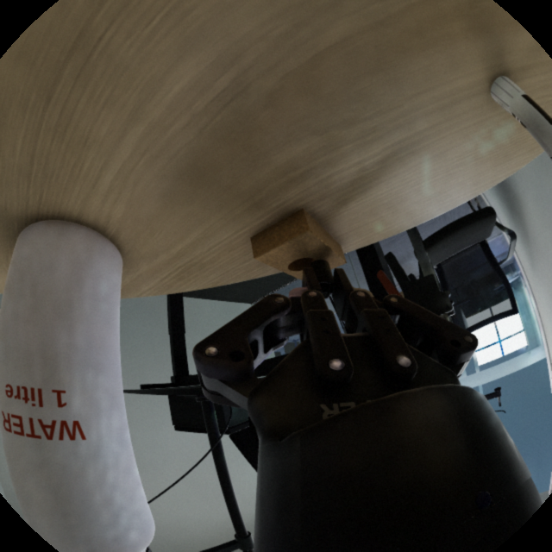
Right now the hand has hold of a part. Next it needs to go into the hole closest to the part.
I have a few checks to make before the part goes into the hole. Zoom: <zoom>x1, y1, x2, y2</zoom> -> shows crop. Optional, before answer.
<zoom>270, 230, 370, 330</zoom>
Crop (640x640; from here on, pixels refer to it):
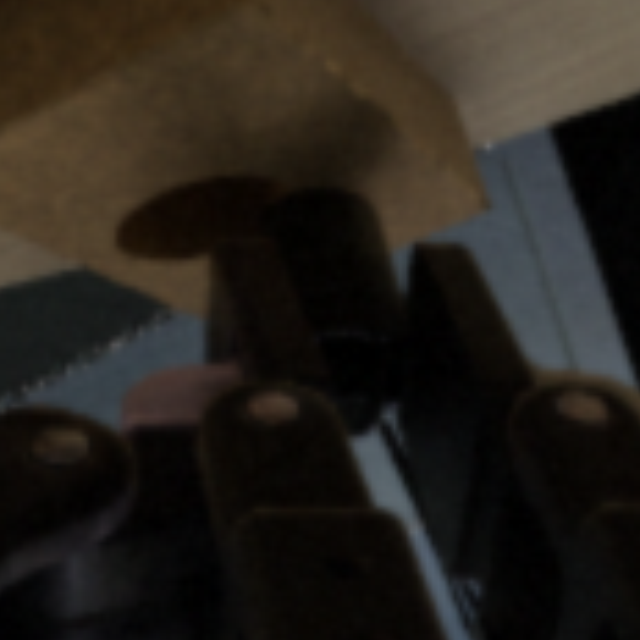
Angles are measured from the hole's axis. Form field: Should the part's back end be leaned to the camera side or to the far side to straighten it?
The back end should be leaned 21° to the far side.
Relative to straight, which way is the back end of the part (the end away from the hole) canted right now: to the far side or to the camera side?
Camera side
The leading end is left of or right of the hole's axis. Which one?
Right
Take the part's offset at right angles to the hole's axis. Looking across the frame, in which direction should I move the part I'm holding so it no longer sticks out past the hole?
To the left.
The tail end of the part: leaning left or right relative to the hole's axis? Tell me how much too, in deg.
Left, 7°
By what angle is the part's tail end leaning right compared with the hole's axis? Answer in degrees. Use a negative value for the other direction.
-7
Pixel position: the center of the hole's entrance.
[204, 219]
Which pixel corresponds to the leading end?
[317, 230]
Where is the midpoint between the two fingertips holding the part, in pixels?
[334, 319]
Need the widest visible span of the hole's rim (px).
184 px
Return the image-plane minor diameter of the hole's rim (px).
74 px
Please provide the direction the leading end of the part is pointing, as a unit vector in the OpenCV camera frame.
[0.01, -0.75, 0.66]
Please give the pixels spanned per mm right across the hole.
8.0
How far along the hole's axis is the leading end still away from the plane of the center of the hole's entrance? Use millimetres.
6.2 mm
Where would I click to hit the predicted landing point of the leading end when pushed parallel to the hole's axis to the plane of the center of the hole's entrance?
[304, 185]
